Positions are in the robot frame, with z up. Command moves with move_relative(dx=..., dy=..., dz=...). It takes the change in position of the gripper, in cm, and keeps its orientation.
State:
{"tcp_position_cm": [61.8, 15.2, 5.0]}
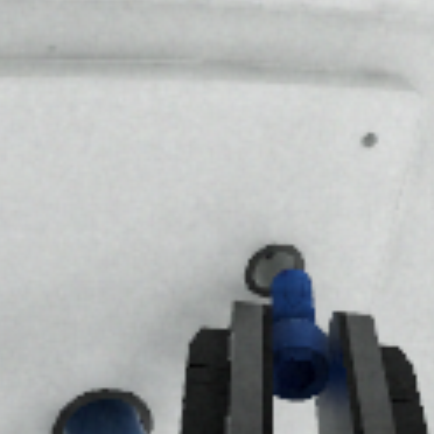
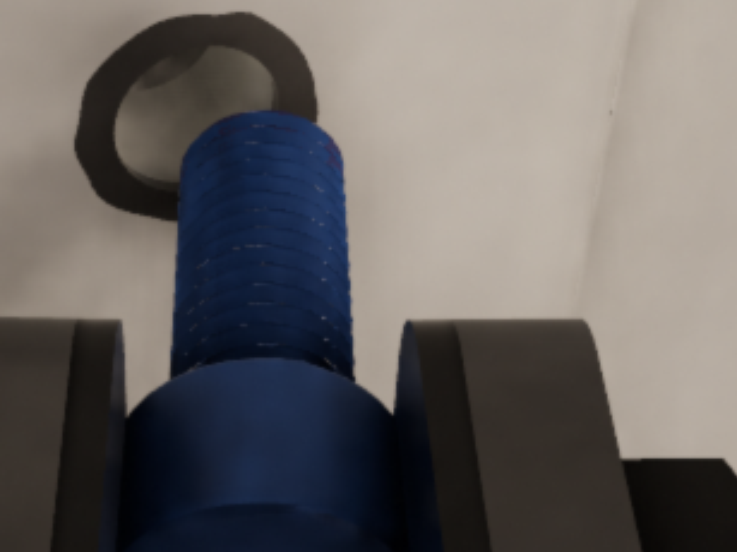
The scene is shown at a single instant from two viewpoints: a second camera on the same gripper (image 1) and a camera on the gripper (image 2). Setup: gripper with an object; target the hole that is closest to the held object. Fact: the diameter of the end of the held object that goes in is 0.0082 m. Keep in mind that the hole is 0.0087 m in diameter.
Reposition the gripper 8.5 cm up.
move_relative(dx=0.0, dy=0.0, dz=8.5)
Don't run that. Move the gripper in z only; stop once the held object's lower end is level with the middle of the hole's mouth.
move_relative(dx=0.0, dy=0.0, dz=-0.4)
